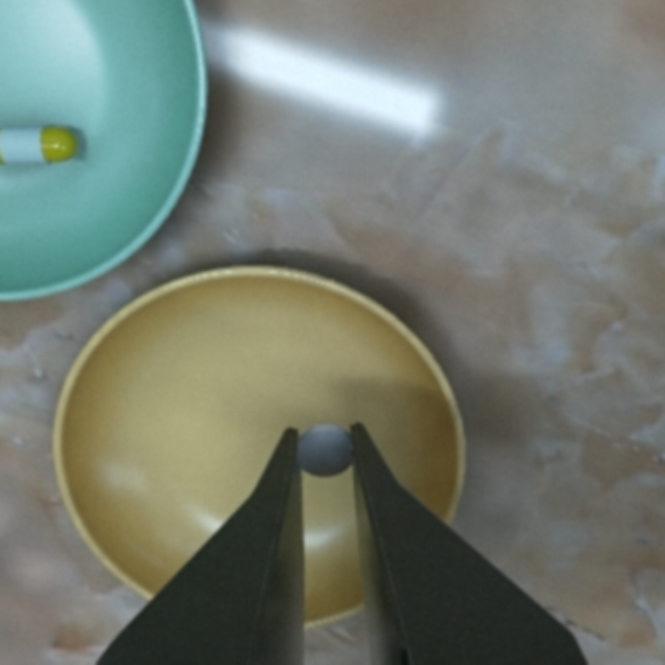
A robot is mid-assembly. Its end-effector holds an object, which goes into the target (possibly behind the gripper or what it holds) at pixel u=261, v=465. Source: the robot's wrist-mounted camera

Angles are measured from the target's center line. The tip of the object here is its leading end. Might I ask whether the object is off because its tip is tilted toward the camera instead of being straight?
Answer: Yes
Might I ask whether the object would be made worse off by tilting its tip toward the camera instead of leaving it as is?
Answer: Yes
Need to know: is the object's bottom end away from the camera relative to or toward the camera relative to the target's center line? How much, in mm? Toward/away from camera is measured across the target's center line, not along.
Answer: 15.9 mm toward
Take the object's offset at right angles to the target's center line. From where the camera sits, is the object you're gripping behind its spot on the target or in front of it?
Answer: In front
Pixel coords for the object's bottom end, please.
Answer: (325, 443)
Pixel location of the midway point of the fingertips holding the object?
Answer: (328, 450)
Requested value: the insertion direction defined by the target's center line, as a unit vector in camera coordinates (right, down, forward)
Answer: [-0.01, -0.29, 0.96]
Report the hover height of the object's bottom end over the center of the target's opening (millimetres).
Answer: 12.9
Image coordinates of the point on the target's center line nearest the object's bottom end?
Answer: (252, 495)
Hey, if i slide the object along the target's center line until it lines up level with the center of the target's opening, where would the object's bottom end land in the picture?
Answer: (328, 416)
